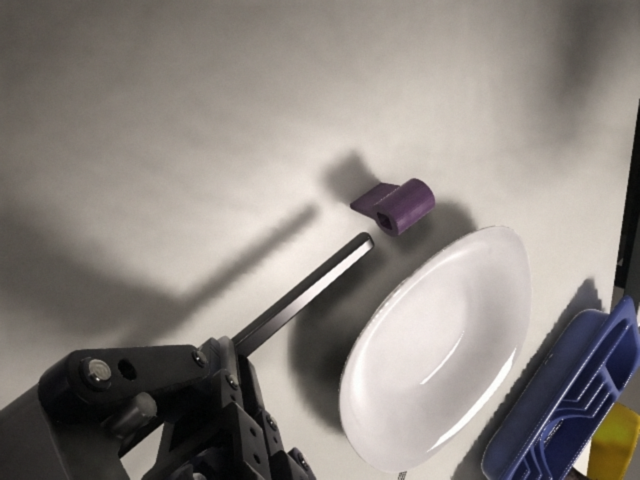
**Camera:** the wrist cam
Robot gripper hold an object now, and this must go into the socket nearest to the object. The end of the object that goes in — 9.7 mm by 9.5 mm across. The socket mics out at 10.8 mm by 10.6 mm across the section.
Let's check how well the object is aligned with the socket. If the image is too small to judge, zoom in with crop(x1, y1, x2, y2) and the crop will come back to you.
crop(320, 190, 420, 290)
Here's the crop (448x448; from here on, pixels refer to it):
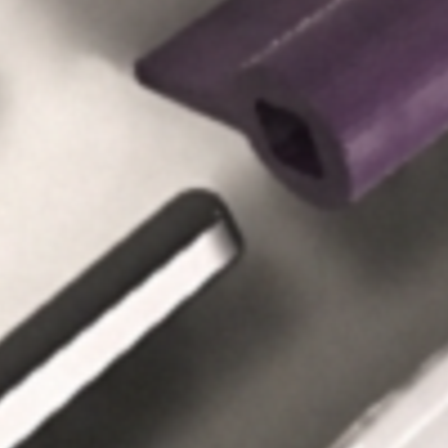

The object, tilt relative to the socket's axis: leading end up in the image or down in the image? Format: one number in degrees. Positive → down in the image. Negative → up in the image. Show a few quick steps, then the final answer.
Leading end at (225, 211)
30 mm back along its center line: (49, 358)
If it were straight, that would be at (43, 347)
The difference has a component of 12.7 px down in the image
At about 8.07 px/mm, that's 12.7 / 8.07 = 1.6 mm
Its rear end leans asin(1.6 / 30) = 3° that way, so its leading end points up in the image
Final answer: -3

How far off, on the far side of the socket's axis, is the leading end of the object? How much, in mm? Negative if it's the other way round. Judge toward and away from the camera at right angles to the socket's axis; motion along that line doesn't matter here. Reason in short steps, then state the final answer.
Leading end at (225, 211), socket at (288, 139)
Gap along the axis ≈ 11.3 mm
Pushed straight in, it lands at (289, 163)
Its miss has a component of 14.3 px away from the camera
Scale that way ≈ 3.37 px/mm
Offset = 14.3 / 3.37 = 4.2 mm
Final answer: 4.2
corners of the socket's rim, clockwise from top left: (250, 96), (305, 116), (328, 183), (274, 161)
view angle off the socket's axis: 64 degrees
